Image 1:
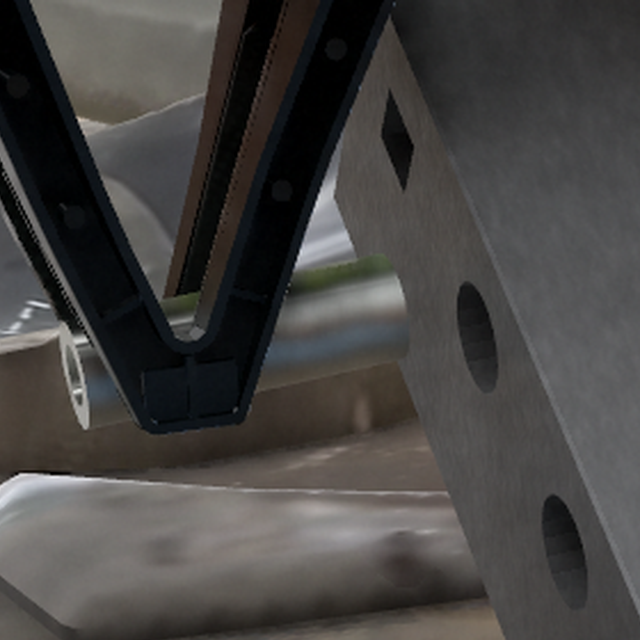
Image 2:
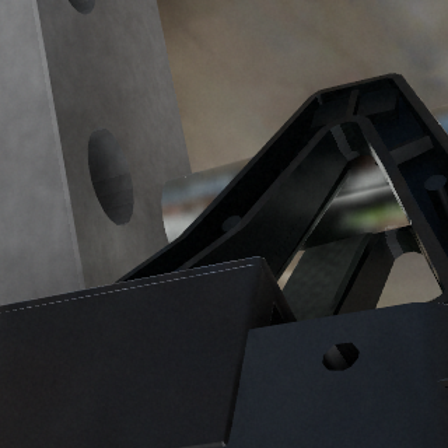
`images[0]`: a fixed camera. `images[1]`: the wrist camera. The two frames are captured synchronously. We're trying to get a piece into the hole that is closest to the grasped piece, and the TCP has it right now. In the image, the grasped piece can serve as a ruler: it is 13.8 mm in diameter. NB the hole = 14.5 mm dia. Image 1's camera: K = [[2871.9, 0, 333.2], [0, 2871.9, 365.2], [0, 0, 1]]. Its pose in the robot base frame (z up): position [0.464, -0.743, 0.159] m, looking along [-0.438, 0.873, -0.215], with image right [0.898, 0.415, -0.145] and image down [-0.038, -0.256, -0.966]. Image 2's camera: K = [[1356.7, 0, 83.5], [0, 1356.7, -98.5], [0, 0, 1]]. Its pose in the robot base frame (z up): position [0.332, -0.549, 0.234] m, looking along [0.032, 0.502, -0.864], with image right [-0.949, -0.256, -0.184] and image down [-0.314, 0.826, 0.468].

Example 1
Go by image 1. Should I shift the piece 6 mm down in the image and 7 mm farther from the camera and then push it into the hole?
No. That move goes the wrong way. Move the piece 6 mm down in the image and 7 mm closer to the camera. Then guide it straight in.

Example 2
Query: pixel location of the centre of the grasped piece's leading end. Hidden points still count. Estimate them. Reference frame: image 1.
[391, 306]

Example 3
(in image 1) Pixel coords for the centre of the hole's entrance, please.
[477, 338]

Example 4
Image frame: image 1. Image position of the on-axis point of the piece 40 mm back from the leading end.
[89, 372]

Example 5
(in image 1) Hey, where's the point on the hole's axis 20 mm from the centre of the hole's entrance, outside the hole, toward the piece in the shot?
[327, 369]

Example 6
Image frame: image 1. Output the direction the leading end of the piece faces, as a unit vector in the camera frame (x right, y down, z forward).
[0.95, -0.21, 0.24]

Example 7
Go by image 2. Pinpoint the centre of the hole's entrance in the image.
[111, 175]

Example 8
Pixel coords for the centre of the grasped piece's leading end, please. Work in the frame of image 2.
[182, 227]

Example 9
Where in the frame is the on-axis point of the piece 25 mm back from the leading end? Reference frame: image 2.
[348, 184]

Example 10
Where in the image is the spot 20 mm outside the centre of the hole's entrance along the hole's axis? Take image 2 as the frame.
[237, 141]

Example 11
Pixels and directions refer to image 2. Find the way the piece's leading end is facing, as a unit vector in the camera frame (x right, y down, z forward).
[-0.88, 0.32, 0.34]

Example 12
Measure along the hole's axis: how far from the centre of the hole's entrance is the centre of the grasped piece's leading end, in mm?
8 mm

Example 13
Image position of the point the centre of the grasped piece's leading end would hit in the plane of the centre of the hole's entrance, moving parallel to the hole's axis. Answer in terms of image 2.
[131, 240]

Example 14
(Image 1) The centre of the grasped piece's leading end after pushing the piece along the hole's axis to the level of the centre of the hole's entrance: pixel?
[450, 294]
